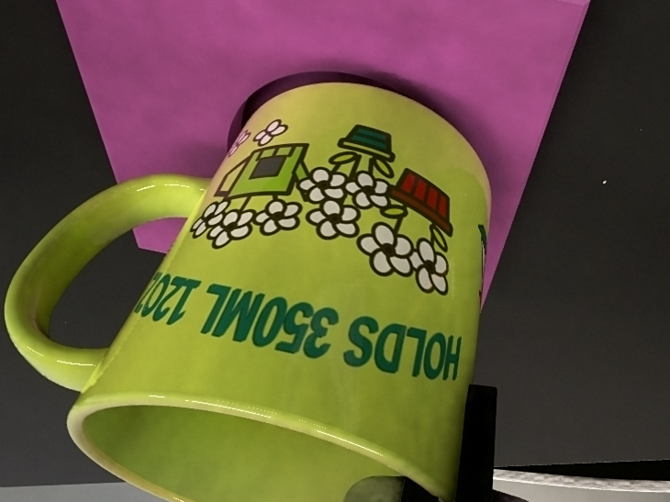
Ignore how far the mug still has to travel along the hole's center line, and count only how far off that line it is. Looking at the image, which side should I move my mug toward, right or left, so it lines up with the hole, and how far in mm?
Left, 6.3 mm
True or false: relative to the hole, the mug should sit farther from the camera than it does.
True
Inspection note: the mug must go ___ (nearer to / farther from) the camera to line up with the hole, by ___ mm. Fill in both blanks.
Farther from, 7.8 mm
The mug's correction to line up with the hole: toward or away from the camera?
Away
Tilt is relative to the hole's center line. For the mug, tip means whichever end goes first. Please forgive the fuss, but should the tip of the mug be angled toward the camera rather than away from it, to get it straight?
No
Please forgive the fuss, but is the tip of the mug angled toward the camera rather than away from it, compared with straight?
Yes
